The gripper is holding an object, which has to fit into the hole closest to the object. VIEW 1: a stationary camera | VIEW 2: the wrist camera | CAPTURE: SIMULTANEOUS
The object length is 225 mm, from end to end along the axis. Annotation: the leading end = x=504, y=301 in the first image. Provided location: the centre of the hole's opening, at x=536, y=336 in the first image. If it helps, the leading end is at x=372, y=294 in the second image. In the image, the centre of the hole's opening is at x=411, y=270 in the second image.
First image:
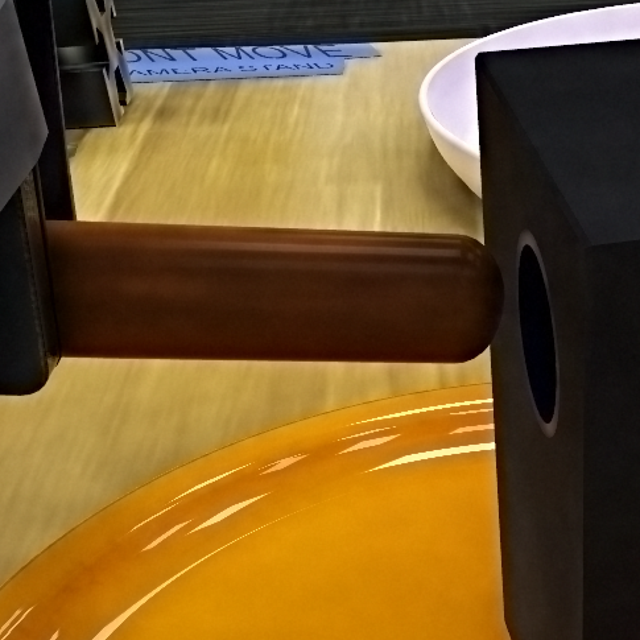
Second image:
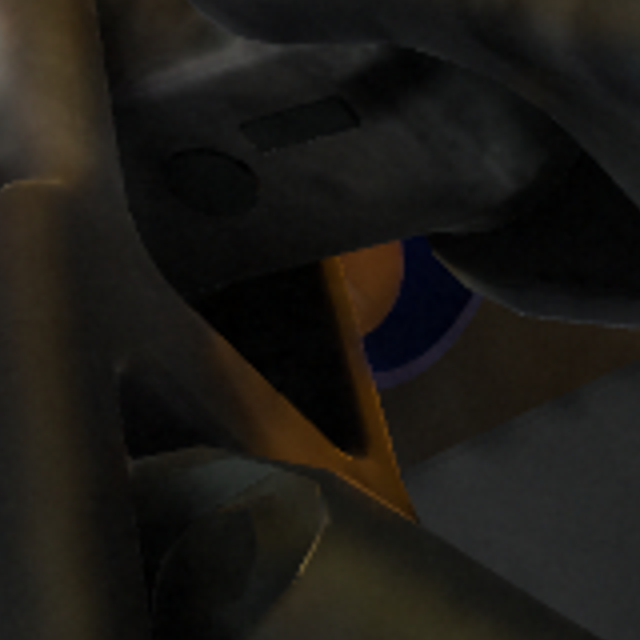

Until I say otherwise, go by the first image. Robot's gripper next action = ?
Swing the object's back end 9.6 deg down in the image and 3.9 deg towards the camera, pivoting on its leading end. Move the object 0.40 cm down in the image and 0.32 cm away from the camera. Then slide it straight in.
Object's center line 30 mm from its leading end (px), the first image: x=197, y=289
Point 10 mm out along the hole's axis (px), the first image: x=443, y=349
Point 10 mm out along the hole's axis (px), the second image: x=324, y=192
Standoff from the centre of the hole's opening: 0.34 cm
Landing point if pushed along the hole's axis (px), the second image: x=402, y=321
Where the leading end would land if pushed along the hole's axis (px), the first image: x=537, y=296
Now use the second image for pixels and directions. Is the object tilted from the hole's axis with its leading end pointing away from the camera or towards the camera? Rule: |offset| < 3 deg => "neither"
Away
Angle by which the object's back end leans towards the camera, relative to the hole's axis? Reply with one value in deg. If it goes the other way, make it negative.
9.8
